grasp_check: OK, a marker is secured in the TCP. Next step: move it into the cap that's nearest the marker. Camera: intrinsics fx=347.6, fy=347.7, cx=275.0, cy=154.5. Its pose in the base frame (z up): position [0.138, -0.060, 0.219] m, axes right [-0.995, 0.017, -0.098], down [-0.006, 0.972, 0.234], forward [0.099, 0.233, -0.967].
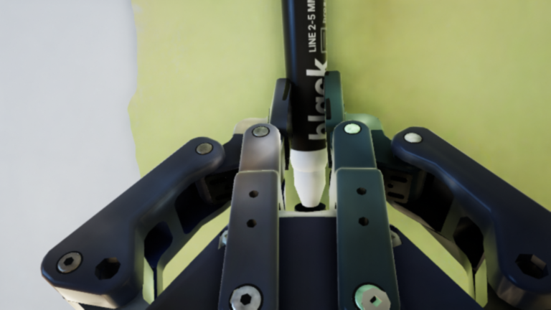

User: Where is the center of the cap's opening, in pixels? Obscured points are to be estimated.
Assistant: [310, 207]
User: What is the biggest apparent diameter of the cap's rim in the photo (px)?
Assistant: 31
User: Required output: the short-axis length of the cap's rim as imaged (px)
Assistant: 11
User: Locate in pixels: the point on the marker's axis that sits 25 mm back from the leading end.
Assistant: [308, 153]
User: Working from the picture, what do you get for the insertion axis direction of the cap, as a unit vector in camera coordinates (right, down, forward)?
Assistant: [0.07, 0.97, 0.21]
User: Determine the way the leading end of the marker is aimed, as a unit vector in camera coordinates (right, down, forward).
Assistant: [0.06, 0.95, 0.30]
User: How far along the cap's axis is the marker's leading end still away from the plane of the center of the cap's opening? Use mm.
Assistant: 1.3 mm
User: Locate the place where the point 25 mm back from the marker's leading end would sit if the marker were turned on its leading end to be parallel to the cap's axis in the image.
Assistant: [307, 152]
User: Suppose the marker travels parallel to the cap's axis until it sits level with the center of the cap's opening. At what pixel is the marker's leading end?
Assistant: [310, 206]
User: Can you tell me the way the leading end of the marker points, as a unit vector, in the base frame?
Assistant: [-0.04, 1.00, -0.07]
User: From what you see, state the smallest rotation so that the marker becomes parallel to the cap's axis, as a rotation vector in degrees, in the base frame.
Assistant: [5, 0, 1]
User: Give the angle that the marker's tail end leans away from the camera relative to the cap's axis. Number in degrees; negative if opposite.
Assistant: -5
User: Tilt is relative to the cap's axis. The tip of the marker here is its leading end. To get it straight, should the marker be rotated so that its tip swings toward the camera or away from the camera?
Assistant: Toward the camera
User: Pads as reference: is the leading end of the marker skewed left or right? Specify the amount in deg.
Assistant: 1° right
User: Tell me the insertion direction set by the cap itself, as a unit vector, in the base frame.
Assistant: [-0.05, 1.00, 0.02]
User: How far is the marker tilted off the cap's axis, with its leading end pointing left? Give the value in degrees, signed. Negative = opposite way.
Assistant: 1
